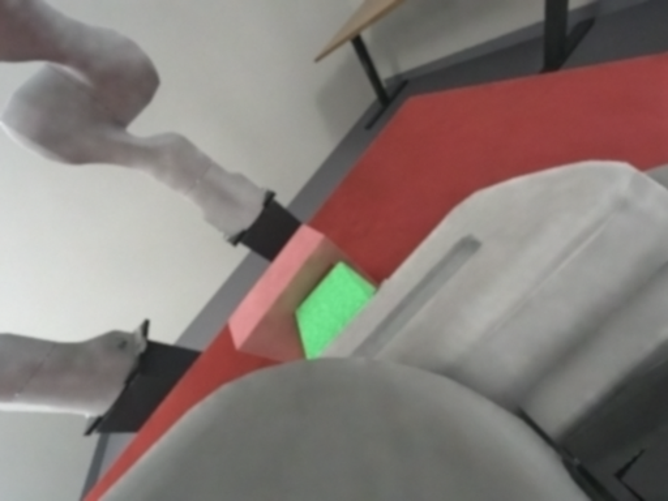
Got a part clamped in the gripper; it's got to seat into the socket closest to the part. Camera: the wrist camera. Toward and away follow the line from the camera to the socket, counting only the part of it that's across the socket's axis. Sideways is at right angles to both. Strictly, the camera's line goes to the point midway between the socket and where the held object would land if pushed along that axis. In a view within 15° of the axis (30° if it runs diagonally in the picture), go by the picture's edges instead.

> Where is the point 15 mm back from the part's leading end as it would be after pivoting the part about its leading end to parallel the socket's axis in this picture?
(350, 310)
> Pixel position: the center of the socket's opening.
(332, 300)
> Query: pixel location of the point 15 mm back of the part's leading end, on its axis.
(346, 312)
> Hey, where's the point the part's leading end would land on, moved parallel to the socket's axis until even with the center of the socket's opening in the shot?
(333, 295)
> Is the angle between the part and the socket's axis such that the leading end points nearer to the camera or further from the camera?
further
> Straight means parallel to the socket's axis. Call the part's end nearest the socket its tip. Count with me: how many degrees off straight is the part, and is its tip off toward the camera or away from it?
9 degrees, away from the camera.
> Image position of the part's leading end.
(340, 301)
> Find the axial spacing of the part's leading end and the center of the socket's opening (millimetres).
10.8
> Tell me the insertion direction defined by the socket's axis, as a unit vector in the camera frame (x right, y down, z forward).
[-0.55, -0.32, 0.77]
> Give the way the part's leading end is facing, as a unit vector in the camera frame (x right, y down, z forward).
[-0.31, -0.38, 0.87]
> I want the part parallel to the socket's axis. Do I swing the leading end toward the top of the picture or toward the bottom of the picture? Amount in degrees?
13° down
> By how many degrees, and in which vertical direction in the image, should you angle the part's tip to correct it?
13° down
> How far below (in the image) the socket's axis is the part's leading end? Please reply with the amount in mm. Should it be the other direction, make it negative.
-4.2
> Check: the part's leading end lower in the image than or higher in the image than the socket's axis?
higher
